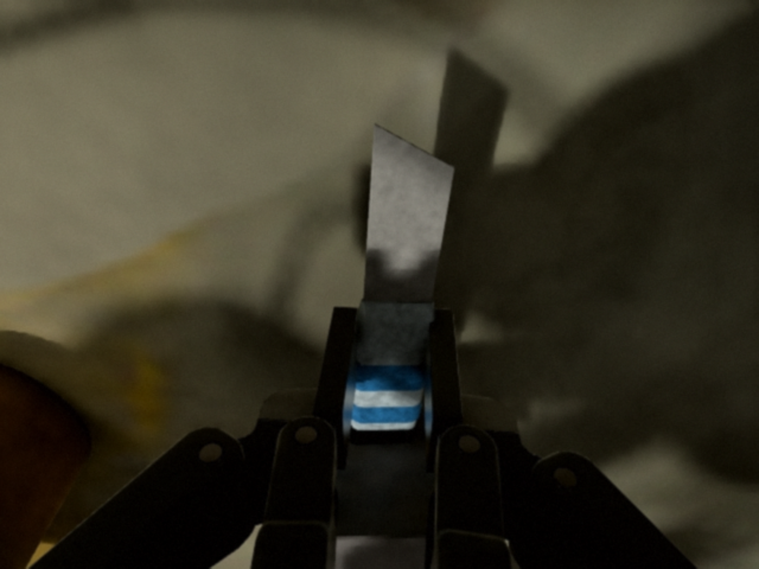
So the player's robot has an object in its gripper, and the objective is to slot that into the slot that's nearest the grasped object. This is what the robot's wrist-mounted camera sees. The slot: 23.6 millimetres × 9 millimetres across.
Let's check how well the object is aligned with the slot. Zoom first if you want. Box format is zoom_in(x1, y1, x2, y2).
zoom_in(230, 220, 520, 510)
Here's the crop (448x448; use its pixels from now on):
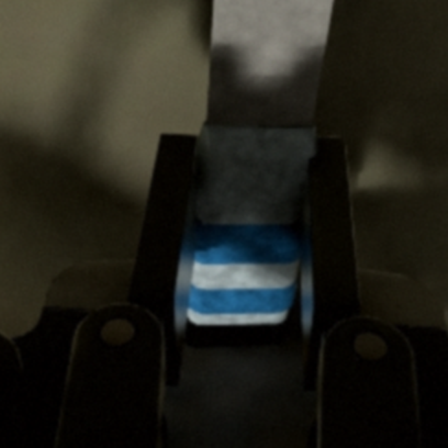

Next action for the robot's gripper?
Swing the object's rear end 9.6 deg left and 2.6 deg to the far side, pivoting on its leading end. Roll it 5.4 deg clockwise, as seen from its rear end. Then slide it straight in.

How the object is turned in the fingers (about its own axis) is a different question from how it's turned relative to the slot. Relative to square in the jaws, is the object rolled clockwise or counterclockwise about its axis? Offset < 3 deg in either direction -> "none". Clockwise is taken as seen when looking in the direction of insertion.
counterclockwise

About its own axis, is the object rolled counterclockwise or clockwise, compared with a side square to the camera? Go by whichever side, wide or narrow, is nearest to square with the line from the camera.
counterclockwise

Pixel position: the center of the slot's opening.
(236, 328)

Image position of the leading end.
(236, 317)

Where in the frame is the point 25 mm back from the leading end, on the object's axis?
(246, 236)

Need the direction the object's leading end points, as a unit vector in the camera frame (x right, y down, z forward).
[-0.07, 0.78, 0.62]

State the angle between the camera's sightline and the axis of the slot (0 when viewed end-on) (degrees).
37.2

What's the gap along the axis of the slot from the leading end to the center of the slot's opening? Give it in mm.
4.4 mm

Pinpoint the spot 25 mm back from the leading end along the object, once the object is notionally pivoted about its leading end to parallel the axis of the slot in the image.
(223, 234)

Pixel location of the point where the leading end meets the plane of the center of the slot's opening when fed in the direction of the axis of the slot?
(238, 330)
